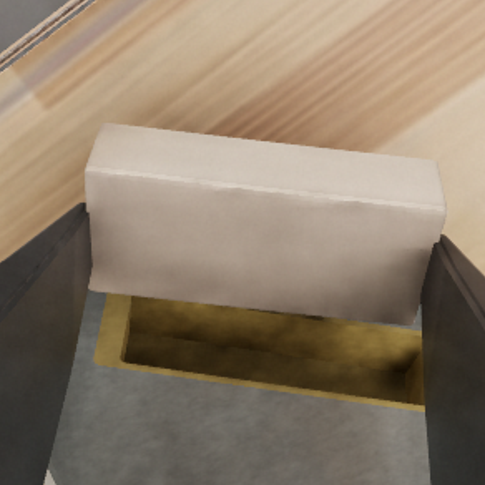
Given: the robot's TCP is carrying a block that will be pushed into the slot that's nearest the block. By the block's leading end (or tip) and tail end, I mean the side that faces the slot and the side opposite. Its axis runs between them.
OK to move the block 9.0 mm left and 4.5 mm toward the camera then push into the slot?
No. That move goes the wrong way. Swing the block's tail end 7° right and 13° toward the camera, pivoting on its leading end. Move the block 9.0 mm right and 4.5 mm toward the camera. Then slide it straight in.

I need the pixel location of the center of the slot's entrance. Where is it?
(280, 348)

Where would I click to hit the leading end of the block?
(252, 283)

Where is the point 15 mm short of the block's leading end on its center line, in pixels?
(260, 223)

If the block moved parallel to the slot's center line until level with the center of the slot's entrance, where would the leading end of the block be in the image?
(243, 313)

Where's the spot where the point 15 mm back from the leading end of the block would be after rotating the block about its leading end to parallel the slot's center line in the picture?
(265, 239)

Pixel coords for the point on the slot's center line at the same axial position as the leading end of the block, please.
(291, 320)
